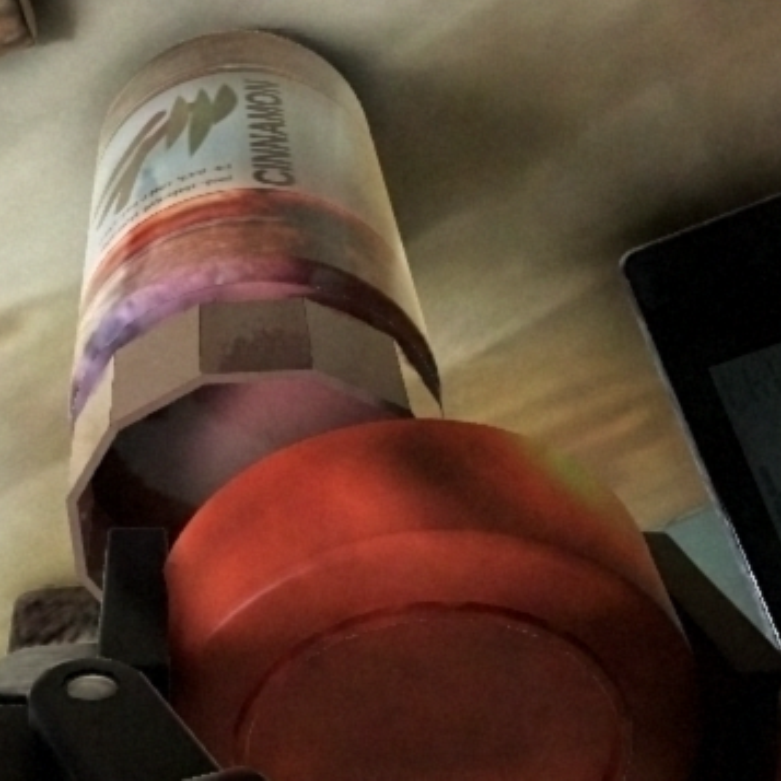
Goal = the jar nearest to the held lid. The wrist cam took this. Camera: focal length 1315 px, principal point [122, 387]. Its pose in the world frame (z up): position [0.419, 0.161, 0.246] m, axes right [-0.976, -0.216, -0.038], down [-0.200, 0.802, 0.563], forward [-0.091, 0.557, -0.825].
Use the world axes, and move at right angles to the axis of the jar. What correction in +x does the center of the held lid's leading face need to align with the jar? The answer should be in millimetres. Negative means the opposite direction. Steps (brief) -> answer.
Move right ≈ -15.1 mm, along [-0.92, -0.39, 0.00]
Move away from the camera ≈ -1.1 mm, along [-0.39, 0.92, 0.00]
x: -15.1 × -0.92 + -1.1 × -0.39 = 14.3 mm
Final answer: 14.3
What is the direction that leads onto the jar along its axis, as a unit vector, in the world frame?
[0.00, 0.00, -1.00]
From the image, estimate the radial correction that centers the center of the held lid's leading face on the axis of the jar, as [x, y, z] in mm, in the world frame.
[14.3, 4.9, 0.0]
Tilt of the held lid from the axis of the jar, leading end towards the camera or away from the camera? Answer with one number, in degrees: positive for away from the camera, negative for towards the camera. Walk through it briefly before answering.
If it were straight, the held lid would be seen about 45° from end-on
It's seen about 41° from end-on
Its back end leans 45 - 41 = 4° towards the camera, so its leading end points away from the camera
Final answer: 4
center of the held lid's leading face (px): [400, 624]
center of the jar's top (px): [262, 531]
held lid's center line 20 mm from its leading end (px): [428, 751]
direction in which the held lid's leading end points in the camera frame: [0.03, -0.50, 0.86]
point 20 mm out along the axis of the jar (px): [271, 643]
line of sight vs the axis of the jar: 41°
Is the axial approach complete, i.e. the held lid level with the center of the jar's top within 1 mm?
no
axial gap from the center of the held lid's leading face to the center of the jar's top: 18.1 mm
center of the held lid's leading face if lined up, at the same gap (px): [270, 631]
